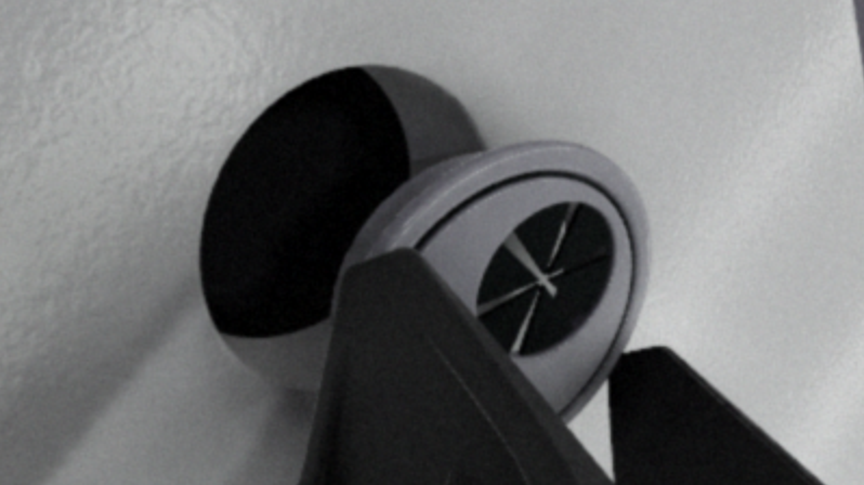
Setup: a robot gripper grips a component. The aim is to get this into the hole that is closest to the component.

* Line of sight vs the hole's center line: 38.4 degrees

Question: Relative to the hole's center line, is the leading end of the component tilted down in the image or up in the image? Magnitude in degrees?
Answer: 8.1 degrees up

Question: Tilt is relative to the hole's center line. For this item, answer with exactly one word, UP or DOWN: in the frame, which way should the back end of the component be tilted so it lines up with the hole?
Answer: UP

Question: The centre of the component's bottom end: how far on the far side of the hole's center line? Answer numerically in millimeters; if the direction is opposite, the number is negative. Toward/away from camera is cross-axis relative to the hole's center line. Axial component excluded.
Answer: +17.6
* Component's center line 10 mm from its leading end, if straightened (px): (500, 307)
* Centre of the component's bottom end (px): (460, 286)
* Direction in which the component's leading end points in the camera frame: [-0.61, -0.46, 0.65]
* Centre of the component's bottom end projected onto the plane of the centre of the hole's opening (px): (440, 276)
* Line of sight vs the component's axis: 45.0 degrees
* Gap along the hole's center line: 5.4 mm
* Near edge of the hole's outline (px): (224, 164)
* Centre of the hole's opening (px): (366, 238)
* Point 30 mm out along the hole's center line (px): (493, 305)
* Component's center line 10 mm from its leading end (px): (495, 314)
